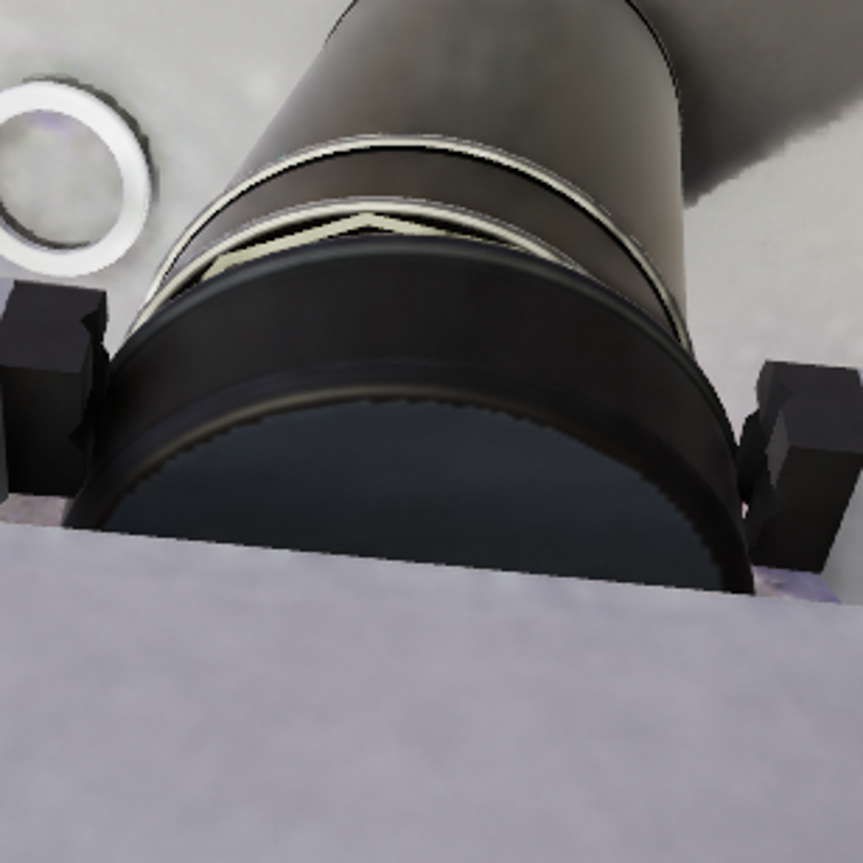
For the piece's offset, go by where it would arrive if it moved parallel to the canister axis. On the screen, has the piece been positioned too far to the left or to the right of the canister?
It has been positioned too far to the right.
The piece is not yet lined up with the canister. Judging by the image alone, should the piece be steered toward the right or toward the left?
Toward the left
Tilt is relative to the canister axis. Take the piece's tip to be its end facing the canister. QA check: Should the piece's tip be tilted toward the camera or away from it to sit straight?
The tip should be tilted 13° away from the camera.
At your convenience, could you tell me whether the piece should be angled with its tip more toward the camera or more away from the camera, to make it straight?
Away
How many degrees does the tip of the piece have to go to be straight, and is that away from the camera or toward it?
13°, away from the camera
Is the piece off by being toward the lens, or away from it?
Toward the lens, 4.8 mm.
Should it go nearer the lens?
No
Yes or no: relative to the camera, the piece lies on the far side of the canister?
No
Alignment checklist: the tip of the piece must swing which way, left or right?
right
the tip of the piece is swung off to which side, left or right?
left
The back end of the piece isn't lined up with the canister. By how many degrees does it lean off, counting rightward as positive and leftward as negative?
+9°
